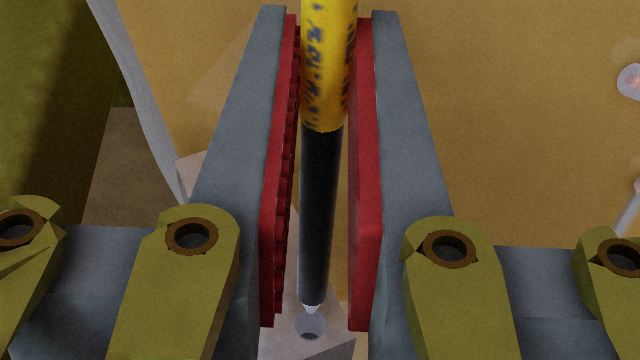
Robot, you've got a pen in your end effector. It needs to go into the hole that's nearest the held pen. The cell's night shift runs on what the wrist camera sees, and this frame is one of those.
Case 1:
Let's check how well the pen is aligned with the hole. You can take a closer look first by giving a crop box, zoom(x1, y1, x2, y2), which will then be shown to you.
zoom(260, 260, 360, 360)
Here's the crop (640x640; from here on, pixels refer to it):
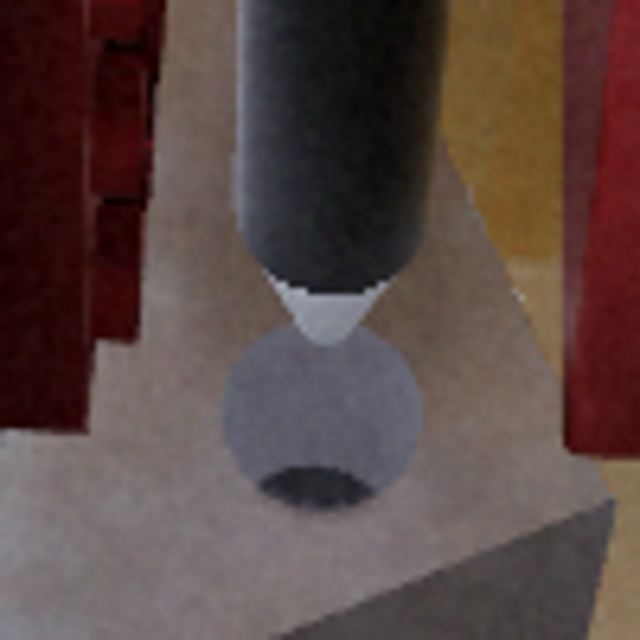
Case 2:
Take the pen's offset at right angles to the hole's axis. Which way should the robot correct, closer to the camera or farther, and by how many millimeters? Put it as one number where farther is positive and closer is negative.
-3.7 mm
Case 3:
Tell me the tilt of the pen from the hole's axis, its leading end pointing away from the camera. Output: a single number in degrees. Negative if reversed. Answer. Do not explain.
-3
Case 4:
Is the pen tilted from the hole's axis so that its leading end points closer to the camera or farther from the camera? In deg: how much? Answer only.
Closer, 3°
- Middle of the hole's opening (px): (321, 413)
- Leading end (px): (325, 332)
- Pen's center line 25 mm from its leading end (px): (339, 91)
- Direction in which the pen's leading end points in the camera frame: [-0.04, 0.58, 0.81]
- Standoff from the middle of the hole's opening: 1.1 mm
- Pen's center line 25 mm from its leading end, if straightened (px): (339, 120)
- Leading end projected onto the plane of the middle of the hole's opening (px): (324, 341)
